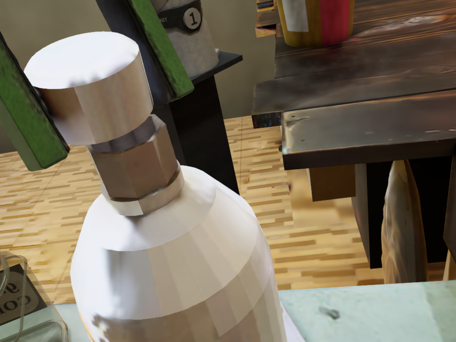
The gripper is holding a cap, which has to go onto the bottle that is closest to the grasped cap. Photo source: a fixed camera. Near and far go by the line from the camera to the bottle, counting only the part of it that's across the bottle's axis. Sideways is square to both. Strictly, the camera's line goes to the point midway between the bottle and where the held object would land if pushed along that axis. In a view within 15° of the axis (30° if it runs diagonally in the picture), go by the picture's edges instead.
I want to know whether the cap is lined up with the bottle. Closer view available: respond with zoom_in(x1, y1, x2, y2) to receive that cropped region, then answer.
zoom_in(50, 30, 230, 210)
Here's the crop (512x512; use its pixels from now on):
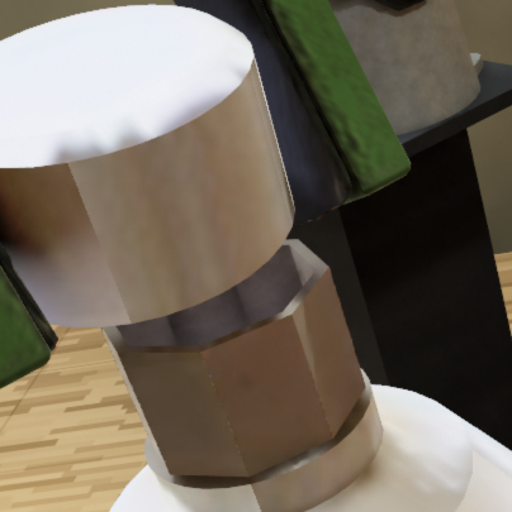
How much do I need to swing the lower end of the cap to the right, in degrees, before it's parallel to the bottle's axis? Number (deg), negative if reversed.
1
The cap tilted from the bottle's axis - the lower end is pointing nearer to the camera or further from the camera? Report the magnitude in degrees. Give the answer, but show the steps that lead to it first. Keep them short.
If it were straight, the cap would be seen about 69° from end-on
It's seen about 61° from end-on
Its tail end leans 69 - 61 = 8° nearer to the camera, so its lower end points further from the camera
=> further, 8°
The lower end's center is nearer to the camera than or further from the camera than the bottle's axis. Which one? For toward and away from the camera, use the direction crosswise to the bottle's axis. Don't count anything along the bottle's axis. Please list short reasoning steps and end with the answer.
Lower end at [147, 237], bottle at [212, 293]
Gap along the axis ≈ 9.4 mm
Pushed straight on, it lands at [176, 310]
Its miss has a component of 4.6 px nearer to the camera
Scale that way ≈ 3.62 px/mm
Offset = 4.6 / 3.62 = 1.3 mm
=> nearer
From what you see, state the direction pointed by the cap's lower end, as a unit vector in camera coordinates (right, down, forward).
[0.12, 0.75, 0.65]
